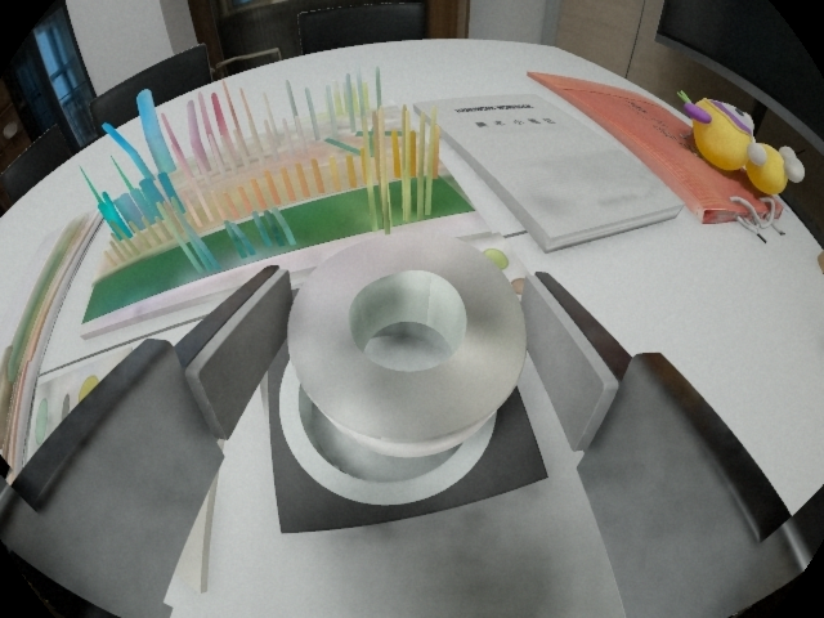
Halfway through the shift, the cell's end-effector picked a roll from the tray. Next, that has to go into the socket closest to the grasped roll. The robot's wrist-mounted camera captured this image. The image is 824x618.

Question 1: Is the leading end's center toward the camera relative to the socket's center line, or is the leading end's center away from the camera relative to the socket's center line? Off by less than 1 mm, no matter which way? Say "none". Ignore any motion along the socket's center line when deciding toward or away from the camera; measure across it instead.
away
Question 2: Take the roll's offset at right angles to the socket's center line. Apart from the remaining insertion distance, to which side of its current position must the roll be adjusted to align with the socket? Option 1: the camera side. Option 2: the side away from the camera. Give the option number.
1
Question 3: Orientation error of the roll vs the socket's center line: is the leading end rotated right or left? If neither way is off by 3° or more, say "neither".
neither
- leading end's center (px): [408, 361]
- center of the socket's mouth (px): [385, 391]
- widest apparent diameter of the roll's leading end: 189 px
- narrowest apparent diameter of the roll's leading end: 172 px
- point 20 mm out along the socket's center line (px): [380, 370]
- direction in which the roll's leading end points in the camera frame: [-0.01, 0.55, 0.84]
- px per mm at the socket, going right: 2.7
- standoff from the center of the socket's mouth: 11.8 mm
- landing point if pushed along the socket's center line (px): [408, 374]
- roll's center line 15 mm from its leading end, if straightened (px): [407, 340]
